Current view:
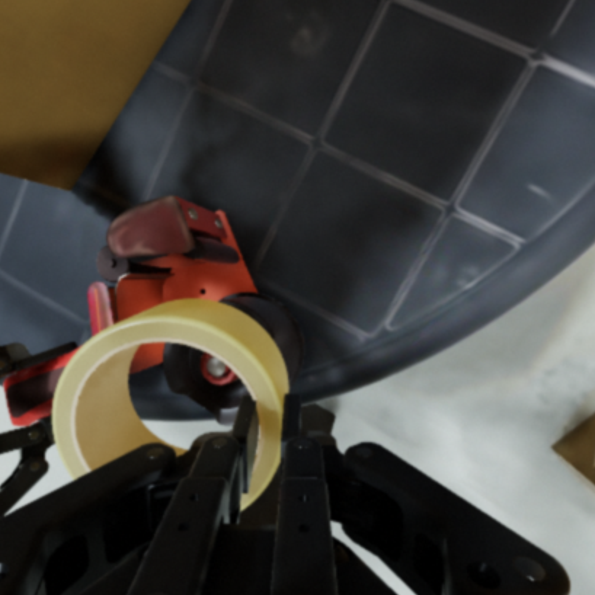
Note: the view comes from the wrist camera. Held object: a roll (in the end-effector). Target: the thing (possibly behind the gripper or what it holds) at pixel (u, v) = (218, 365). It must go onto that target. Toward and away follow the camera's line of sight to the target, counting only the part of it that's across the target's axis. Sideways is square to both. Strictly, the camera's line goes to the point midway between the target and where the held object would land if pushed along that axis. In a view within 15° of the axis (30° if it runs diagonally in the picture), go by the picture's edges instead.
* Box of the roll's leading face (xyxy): [108, 298, 288, 468]
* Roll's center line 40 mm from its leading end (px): [174, 421]
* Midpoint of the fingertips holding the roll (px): [271, 415]
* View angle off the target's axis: 26 deg
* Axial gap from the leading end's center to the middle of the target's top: 10.3 mm
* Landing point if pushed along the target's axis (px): [207, 382]
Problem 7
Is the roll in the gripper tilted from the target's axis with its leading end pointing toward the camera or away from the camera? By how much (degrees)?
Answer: Away, 7 deg
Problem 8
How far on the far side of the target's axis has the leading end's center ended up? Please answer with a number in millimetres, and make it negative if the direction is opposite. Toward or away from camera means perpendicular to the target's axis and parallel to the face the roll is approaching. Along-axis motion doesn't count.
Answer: 10.9
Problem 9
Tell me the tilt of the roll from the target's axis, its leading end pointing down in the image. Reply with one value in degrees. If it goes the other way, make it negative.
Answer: -11
